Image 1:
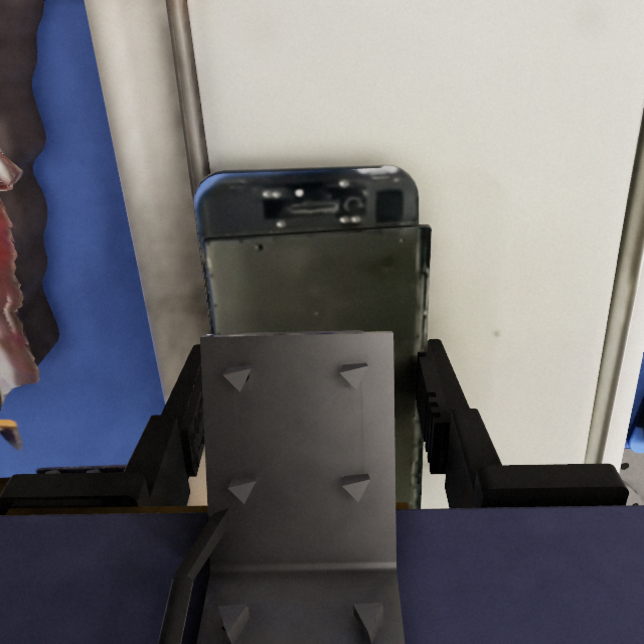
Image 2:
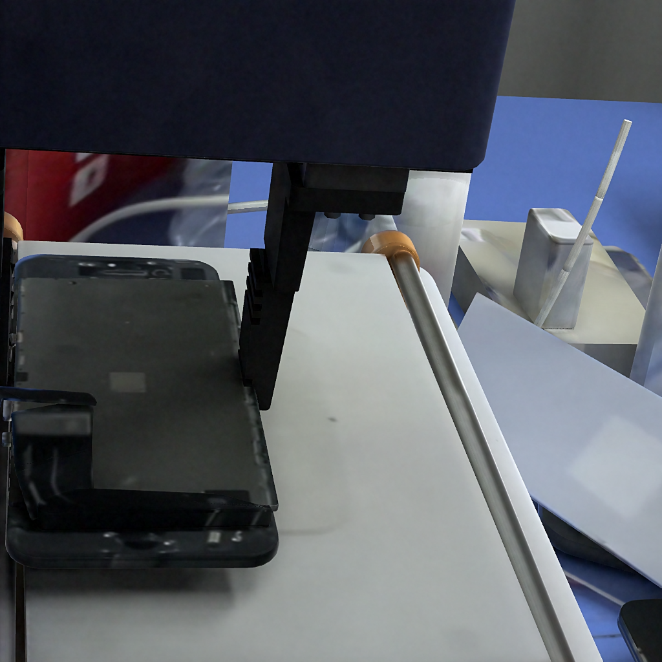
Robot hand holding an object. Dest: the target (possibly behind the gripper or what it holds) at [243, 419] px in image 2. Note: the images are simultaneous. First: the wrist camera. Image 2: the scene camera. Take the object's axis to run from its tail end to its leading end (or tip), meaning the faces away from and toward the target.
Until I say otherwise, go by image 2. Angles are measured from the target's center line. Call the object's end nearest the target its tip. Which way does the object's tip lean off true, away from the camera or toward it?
Away

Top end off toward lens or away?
toward

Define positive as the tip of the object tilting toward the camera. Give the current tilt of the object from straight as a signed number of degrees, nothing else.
-2

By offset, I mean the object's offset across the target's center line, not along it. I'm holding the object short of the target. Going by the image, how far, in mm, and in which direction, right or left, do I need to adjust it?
29.0 mm, right

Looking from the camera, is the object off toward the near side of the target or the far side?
Near side

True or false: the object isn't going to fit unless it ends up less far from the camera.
False
